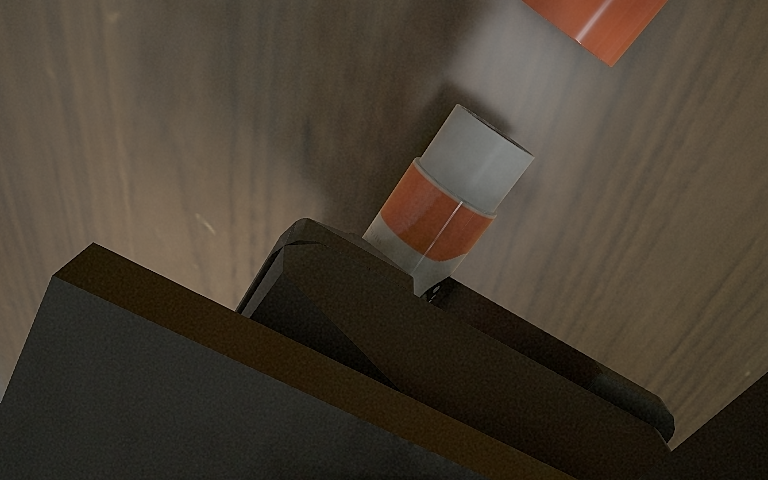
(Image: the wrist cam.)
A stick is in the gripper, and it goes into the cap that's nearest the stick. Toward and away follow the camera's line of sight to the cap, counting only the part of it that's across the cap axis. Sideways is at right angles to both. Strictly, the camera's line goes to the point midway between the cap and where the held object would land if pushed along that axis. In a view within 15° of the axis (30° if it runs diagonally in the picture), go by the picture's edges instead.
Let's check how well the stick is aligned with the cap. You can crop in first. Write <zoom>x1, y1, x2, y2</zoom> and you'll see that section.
<zoom>330, 0, 700, 370</zoom>
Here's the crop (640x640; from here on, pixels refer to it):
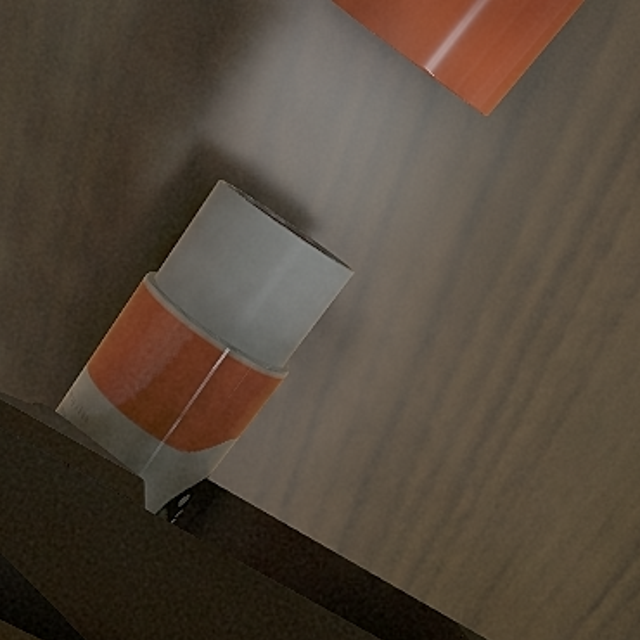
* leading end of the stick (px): (287, 224)
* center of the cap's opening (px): (405, 55)
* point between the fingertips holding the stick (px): (97, 466)
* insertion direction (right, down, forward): [0.52, -0.70, -0.50]
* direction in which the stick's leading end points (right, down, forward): [0.53, -0.78, -0.33]
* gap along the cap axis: 26.8 mm
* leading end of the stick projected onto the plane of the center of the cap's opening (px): (414, 62)
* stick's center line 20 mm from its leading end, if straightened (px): (208, 325)

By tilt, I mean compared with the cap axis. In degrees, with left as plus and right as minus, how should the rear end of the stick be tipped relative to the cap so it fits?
+3°

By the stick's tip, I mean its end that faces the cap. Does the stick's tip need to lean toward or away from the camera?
It needs to lean toward the camera.

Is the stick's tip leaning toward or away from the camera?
It's leaning away from the camera.
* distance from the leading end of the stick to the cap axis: 2.5 mm
